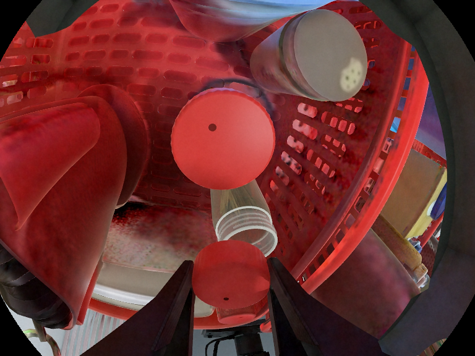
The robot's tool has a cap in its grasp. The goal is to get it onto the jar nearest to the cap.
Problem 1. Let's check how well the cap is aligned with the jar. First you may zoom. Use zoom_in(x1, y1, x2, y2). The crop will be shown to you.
zoom_in(140, 186, 310, 356)
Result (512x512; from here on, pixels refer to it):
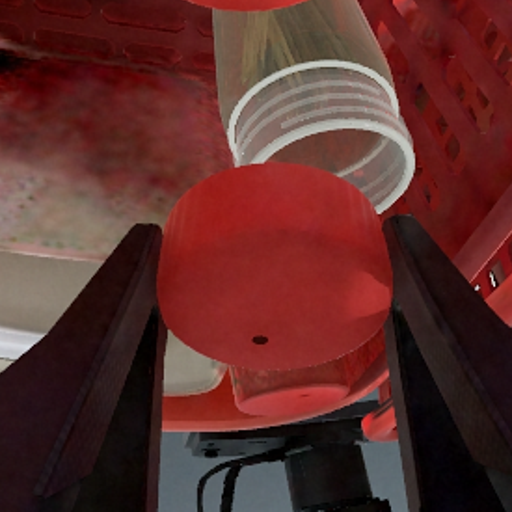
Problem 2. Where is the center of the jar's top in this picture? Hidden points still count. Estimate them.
(330, 185)
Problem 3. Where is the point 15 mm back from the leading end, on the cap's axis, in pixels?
(275, 305)
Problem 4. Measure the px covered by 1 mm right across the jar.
5.2
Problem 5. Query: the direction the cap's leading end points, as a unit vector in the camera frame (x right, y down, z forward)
[-0.05, -0.28, 0.96]
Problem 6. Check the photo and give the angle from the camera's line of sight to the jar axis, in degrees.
53°
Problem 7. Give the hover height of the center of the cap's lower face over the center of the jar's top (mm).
6.5 mm
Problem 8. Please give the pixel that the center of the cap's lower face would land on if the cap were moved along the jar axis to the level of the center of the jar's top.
(269, 221)
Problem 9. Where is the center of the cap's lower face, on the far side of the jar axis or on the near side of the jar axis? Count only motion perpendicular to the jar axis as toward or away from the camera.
far side
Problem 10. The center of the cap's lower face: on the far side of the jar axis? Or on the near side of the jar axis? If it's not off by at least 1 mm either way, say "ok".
far side
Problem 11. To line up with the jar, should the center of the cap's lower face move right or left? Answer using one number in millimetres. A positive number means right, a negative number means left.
13.3
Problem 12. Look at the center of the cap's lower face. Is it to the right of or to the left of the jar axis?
left
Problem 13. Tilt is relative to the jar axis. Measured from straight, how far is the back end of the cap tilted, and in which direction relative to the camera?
13°, toward the camera
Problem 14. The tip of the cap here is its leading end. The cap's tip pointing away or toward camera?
away
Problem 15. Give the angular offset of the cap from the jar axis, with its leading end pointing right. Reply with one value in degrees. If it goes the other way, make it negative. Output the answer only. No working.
4
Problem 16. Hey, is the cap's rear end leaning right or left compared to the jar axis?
left
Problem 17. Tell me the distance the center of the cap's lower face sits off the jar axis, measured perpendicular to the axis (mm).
15.4 mm
